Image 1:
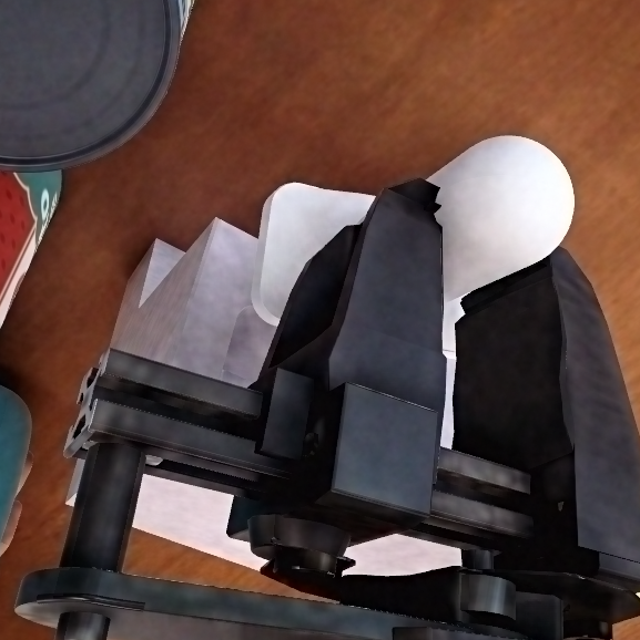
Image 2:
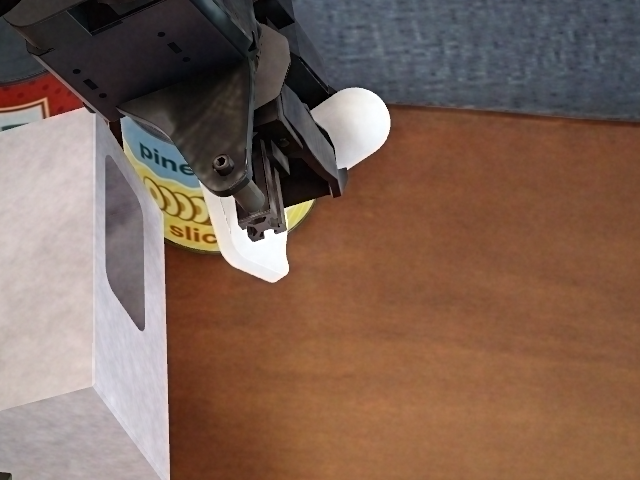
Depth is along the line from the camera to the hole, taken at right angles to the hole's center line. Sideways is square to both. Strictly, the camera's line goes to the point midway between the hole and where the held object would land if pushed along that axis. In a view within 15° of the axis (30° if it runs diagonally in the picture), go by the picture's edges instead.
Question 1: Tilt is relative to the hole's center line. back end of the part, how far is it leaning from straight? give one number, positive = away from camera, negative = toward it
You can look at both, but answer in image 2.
-12.8°

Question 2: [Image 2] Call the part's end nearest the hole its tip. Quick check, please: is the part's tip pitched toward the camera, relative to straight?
No

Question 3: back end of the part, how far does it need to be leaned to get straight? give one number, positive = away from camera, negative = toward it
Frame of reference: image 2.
+12.8°

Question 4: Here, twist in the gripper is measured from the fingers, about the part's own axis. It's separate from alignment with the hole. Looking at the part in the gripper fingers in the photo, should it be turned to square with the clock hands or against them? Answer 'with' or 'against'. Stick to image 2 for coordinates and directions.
with

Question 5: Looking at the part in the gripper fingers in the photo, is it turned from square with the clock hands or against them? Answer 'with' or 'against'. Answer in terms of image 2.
against

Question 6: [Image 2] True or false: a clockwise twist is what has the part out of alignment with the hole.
False

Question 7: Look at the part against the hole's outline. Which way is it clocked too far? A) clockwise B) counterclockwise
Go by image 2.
B

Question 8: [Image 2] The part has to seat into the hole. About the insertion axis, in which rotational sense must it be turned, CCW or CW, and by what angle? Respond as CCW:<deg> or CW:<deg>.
CW:13.1

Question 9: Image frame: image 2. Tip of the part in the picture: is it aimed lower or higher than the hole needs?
lower

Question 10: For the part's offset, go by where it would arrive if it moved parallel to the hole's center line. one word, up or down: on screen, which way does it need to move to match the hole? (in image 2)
down

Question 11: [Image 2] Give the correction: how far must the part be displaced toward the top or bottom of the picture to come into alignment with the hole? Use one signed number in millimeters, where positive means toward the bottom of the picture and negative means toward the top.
+1 mm

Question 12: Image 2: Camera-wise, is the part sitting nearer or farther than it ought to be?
farther

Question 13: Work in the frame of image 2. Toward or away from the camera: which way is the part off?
Away from the camera

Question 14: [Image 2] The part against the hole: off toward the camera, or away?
away
